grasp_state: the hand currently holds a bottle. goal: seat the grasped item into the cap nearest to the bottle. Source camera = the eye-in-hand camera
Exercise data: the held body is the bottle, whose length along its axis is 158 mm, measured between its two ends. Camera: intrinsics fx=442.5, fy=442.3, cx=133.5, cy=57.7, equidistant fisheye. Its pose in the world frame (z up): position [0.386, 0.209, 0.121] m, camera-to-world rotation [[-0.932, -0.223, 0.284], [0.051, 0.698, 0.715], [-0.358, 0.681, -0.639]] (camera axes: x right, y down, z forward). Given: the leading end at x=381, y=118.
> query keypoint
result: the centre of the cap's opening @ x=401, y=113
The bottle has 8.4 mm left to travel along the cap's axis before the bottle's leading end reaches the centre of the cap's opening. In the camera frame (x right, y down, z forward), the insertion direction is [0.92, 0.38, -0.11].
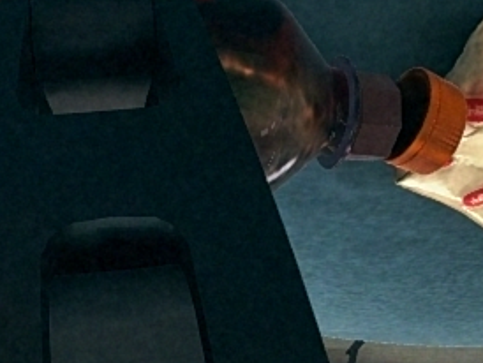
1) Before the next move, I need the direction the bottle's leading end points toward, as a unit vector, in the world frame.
[-0.97, 0.08, -0.21]

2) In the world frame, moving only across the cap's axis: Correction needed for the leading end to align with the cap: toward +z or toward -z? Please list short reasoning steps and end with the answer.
Move toward the bottom of the picture ≈ -3.9 mm, along [0.17, 0.70, 0.69]
Move further from the camera ≈ 5.1 mm, along [0.17, 0.67, -0.72]
z: -3.9 × 0.69 + 5.1 × -0.72 = -6.4 mm
So: -z

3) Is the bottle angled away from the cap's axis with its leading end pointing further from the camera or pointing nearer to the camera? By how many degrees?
2° further

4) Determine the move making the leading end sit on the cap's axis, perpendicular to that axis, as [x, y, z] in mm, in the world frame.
[0.2, 0.7, -6.4]

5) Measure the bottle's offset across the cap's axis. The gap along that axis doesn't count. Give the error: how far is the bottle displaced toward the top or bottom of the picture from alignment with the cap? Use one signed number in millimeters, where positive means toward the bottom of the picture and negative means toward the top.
+3.9 mm

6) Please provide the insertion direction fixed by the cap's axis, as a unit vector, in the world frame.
[-0.97, 0.24, 0.00]

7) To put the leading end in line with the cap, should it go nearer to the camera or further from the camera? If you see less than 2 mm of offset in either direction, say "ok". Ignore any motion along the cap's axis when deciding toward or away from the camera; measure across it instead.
Further

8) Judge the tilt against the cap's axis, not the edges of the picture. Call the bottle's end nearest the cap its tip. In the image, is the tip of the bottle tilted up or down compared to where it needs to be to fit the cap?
up

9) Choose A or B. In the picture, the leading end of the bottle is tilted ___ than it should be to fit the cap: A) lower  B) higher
B

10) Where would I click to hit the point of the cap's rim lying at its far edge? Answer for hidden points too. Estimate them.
x=384, y=106

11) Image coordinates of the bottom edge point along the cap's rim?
x=383, y=154

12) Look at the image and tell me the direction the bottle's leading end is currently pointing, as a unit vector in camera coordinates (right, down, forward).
[0.99, 0.13, -0.09]

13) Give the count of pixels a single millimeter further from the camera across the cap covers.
1.5

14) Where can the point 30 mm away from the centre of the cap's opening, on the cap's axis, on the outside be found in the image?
x=319, y=76

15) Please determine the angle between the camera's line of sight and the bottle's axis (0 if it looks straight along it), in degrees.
62

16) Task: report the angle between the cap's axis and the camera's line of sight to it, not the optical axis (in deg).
61

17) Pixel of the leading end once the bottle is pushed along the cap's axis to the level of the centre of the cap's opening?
x=403, y=128
